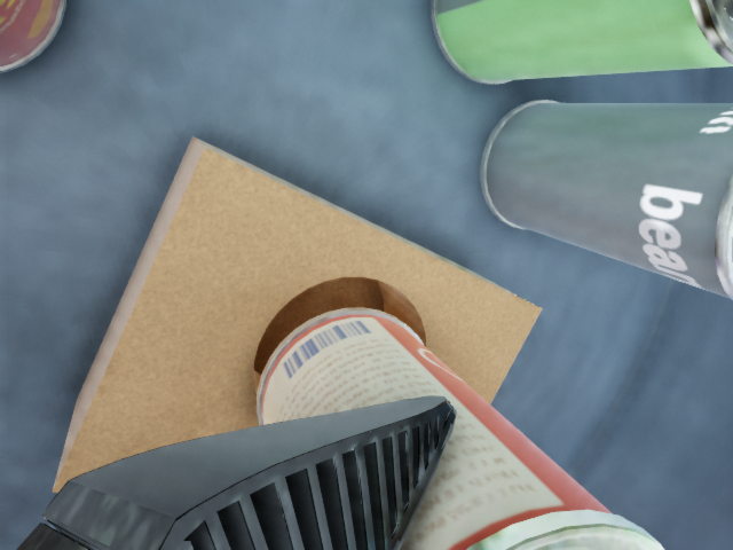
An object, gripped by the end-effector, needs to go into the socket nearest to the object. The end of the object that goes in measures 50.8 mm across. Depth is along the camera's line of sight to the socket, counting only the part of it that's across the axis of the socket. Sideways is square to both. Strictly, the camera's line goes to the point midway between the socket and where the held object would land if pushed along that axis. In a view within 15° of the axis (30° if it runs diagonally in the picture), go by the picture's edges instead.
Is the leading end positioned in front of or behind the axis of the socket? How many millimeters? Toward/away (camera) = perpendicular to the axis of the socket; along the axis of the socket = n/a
4.8 mm behind
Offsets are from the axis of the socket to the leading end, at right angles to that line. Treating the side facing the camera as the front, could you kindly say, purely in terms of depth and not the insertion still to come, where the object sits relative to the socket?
Behind it
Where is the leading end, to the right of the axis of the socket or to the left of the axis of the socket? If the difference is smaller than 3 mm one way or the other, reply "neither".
Left
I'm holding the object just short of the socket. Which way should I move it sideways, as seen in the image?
Right.
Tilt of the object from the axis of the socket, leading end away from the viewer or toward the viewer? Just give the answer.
Away
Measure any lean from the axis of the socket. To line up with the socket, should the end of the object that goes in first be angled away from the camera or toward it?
toward
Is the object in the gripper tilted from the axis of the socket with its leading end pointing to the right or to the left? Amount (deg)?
0 degrees
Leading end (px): (347, 393)
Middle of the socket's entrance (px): (344, 363)
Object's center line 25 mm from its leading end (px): (377, 440)
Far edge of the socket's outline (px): (385, 422)
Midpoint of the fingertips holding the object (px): (495, 458)
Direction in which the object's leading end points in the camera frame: [-0.32, -0.25, 0.92]
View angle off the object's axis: 32 degrees
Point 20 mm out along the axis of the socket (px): (369, 397)
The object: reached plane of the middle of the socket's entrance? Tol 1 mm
No
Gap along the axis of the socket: 5.8 mm
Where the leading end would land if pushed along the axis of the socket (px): (341, 383)
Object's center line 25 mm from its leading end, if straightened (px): (380, 443)
